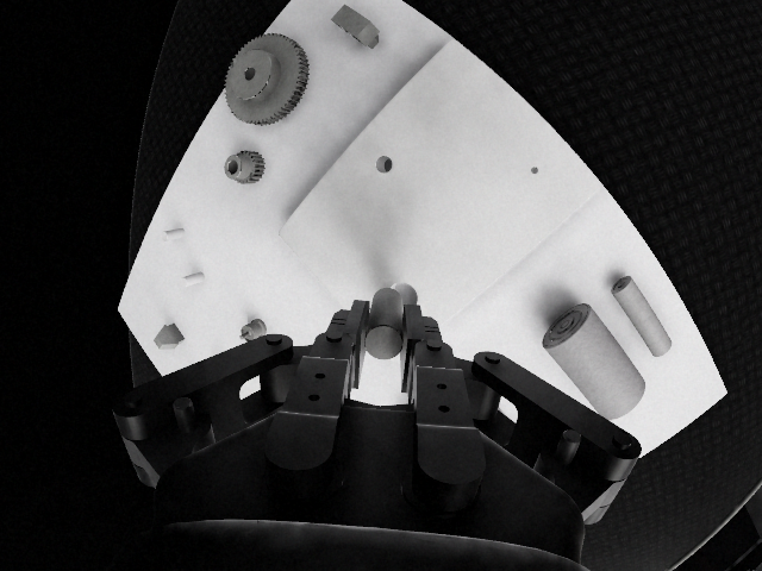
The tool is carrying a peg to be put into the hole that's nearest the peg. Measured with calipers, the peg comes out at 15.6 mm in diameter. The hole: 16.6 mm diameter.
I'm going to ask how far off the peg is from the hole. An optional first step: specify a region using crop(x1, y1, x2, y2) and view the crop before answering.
crop(270, 240, 440, 410)
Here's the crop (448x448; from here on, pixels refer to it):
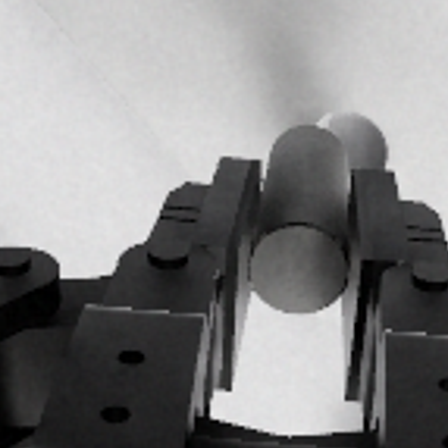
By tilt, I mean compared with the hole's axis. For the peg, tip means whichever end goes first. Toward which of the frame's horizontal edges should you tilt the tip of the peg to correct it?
Toward the bottom edge
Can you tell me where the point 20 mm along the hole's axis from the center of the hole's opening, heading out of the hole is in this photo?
[318, 181]
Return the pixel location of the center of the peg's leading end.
[308, 161]
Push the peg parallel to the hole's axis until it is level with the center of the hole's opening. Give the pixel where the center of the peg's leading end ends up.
[324, 146]
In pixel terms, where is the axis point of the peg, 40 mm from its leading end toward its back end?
[300, 246]
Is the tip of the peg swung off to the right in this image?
No.
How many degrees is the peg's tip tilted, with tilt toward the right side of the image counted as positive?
-16°
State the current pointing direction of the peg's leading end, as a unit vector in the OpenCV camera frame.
[0.05, -0.29, 0.96]
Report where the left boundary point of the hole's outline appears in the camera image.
[308, 147]
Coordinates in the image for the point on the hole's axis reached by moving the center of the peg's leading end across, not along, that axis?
[332, 166]
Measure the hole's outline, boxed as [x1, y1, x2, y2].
[309, 111, 387, 189]
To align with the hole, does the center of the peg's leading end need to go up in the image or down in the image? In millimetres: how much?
Down, 0.5 mm
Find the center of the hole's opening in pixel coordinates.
[347, 151]
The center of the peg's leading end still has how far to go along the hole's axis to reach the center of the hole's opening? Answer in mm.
10.9 mm
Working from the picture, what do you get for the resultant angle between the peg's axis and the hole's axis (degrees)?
17°
